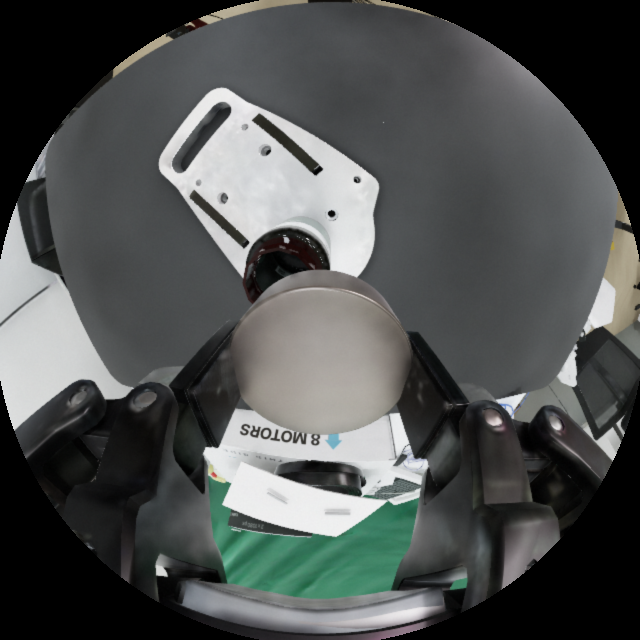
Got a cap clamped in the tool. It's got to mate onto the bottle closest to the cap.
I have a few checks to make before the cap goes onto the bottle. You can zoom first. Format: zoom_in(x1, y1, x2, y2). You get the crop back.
zoom_in(240, 170, 550, 480)
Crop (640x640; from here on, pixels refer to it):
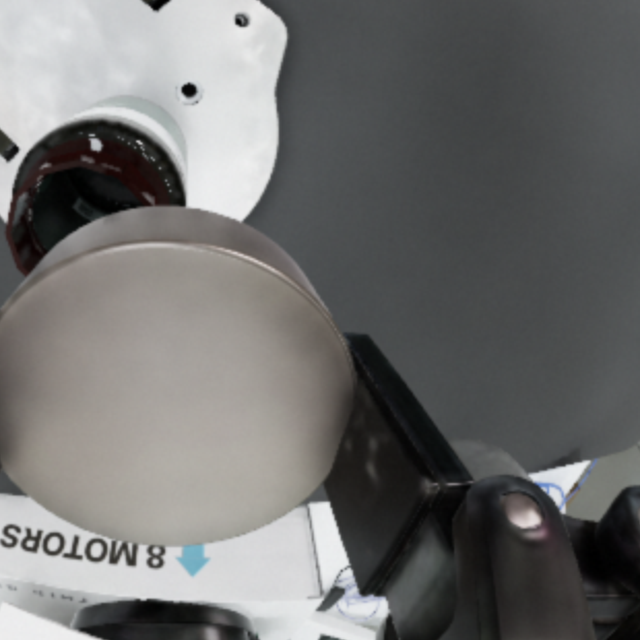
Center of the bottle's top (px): (80, 238)
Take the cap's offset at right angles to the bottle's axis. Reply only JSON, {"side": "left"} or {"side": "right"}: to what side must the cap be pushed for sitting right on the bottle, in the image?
{"side": "left"}
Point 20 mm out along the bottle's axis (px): (64, 268)
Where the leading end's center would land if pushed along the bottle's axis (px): (176, 223)
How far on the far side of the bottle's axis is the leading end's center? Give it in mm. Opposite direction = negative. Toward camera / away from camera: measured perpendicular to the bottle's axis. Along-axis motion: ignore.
-13.6
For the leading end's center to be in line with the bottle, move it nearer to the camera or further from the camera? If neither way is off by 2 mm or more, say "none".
Further
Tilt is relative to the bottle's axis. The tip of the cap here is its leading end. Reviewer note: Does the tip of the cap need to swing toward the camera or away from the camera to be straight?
The tip needs to swing 6° toward the camera.
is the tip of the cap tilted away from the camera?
yes
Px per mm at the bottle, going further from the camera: 3.0
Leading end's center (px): (167, 364)
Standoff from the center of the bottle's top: 64.7 mm
